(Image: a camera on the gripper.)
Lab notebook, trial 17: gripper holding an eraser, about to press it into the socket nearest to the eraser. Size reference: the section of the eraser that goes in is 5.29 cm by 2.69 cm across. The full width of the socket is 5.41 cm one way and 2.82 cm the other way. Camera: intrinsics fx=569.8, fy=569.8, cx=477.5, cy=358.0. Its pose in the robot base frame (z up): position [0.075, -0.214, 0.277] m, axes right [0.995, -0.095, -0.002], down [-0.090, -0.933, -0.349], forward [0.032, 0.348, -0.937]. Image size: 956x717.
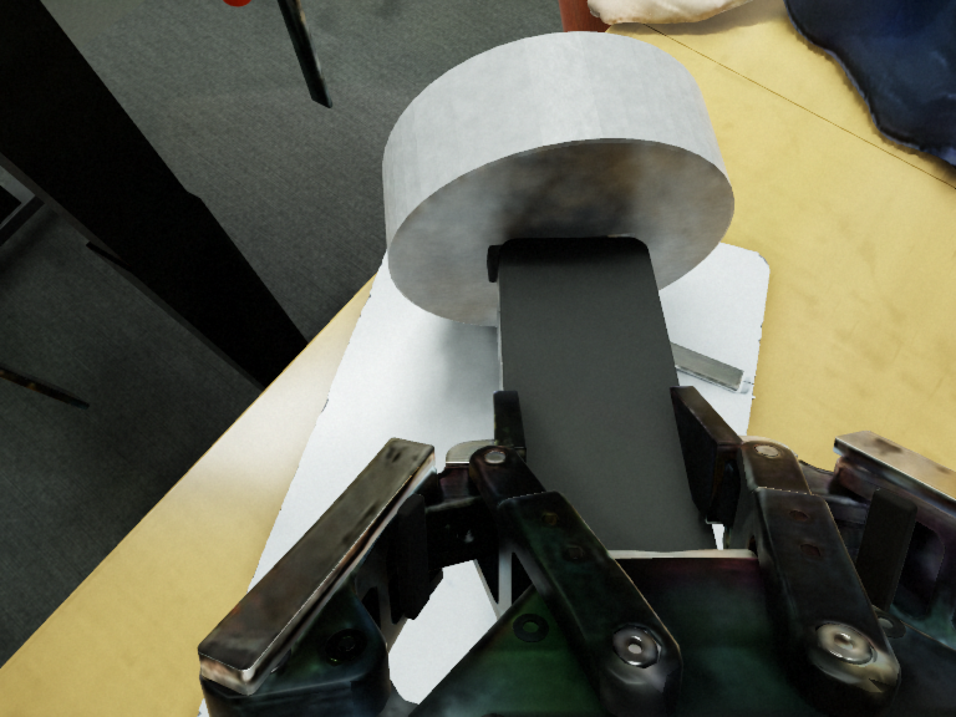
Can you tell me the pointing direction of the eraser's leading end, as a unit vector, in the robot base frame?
[0.08, 0.98, -0.21]

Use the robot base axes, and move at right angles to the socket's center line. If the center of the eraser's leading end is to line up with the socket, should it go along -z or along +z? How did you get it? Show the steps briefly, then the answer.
Move right ≈ -3.6 mm, along [0.97, 0.01, 0.22]
Move farther from the camera ≈ 5.6 mm, along [0.22, 0.00, -0.97]
z: -3.6 × 0.22 + 5.6 × -0.97 = -6.2 mm
So: -z

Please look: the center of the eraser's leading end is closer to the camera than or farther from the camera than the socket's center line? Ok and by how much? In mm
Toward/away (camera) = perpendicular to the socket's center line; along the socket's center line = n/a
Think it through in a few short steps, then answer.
Leading end at (567, 261), socket at (557, 259)
Gap along the axis ≈ 4.7 mm
Pushed straight in, it lands at (565, 250)
Its miss has a component of 7.3 px closer to the camera
Scale that way ≈ 1.32 px/mm
Offset = 7.3 / 1.32 = 5.5 mm
So: Closer, 5.5 mm

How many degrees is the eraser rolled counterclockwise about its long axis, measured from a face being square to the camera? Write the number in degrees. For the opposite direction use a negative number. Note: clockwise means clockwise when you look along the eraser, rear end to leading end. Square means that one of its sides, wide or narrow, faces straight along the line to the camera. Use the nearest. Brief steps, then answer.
Across its leading end, its midline runs from (504, 262) to (630, 260)
Square to the camera, that would run from (505, 270) to (632, 251)
So it's rolled about 12° clockwise
So: -12

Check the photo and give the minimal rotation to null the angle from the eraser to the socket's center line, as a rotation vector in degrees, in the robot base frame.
[12, 0, 6]

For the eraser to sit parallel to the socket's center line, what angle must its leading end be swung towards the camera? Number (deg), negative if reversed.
13

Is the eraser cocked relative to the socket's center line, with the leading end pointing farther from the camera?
Yes

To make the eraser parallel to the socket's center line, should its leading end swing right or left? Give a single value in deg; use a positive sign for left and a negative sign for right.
3

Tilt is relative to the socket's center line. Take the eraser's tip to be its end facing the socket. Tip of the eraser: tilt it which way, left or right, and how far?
3° to the left
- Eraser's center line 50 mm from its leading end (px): (582, 378)
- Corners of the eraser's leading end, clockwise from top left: (505, 236), (638, 234), (623, 283), (503, 284)
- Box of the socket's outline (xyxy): [485, 232, 636, 283]
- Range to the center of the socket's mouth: 22.2 cm
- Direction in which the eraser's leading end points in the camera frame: [-0.01, -0.85, 0.53]
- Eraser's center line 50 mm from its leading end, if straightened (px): (591, 390)
